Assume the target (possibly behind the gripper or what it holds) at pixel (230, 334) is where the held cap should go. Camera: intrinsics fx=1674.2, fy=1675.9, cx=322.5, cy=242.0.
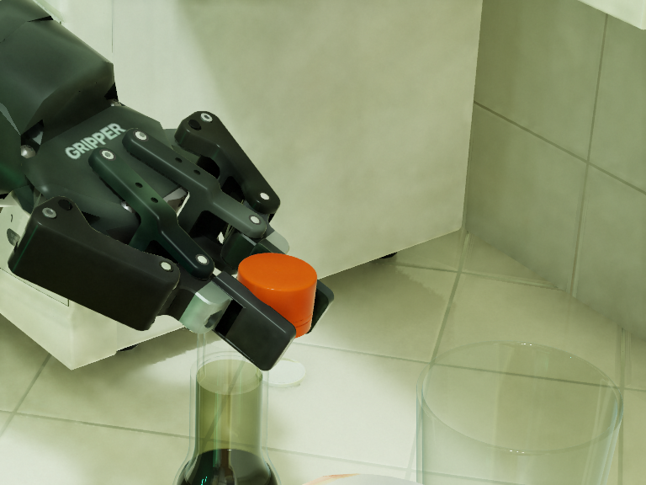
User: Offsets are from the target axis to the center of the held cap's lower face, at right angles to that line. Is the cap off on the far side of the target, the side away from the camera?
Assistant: Yes
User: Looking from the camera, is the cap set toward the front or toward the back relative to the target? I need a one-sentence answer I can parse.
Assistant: It is set toward the back.
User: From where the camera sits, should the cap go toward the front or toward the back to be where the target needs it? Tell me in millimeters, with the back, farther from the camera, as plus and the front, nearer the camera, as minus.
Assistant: -1.8 mm
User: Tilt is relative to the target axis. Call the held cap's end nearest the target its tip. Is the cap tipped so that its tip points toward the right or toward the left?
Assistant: Its tip points toward the left.
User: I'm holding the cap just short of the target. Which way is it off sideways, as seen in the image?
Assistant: Right.
